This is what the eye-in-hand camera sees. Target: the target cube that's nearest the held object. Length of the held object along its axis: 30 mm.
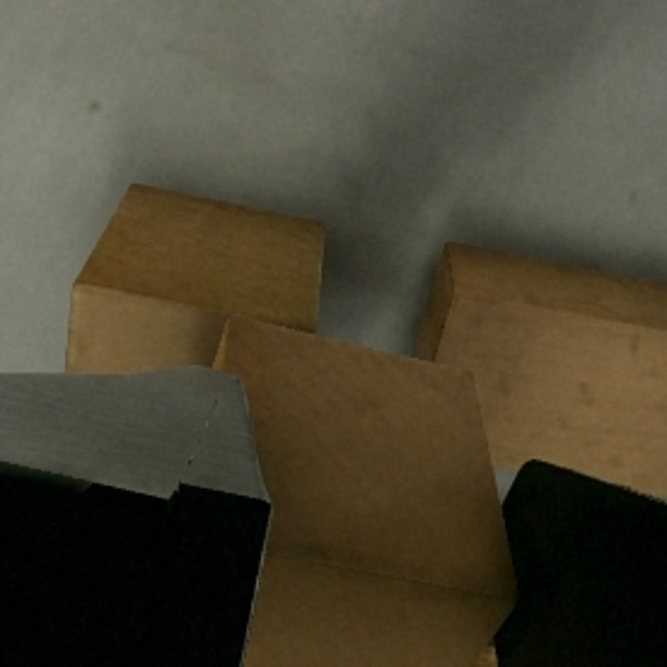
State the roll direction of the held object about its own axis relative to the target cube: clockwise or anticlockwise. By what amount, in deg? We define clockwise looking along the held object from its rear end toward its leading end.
Clockwise, 5°
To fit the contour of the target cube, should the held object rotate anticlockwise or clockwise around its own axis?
Anticlockwise
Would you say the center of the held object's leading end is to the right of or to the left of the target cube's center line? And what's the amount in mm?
Right, 18 mm
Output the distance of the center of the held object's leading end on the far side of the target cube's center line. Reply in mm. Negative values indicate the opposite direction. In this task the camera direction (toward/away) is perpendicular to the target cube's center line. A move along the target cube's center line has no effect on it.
-4
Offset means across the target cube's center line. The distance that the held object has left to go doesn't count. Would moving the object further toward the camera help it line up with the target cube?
No
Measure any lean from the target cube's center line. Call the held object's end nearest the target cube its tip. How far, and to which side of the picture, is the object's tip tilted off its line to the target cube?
3° to the left
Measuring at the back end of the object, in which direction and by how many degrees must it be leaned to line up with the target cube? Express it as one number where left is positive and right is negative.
+3°
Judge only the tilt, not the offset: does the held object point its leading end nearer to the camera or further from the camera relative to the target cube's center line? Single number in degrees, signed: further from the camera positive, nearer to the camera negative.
-6
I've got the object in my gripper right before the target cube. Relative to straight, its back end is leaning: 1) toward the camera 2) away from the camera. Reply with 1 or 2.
2
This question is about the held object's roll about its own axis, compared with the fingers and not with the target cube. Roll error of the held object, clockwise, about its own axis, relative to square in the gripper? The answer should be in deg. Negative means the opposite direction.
1
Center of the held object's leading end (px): (318, 429)
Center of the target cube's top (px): (178, 403)
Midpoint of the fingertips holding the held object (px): (374, 445)
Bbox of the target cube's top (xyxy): [52, 282, 318, 508]
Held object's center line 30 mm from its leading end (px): (315, 664)
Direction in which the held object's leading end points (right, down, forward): [-0.02, -0.55, 0.83]
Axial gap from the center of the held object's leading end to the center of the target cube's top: 5 mm
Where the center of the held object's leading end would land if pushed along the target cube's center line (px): (320, 404)
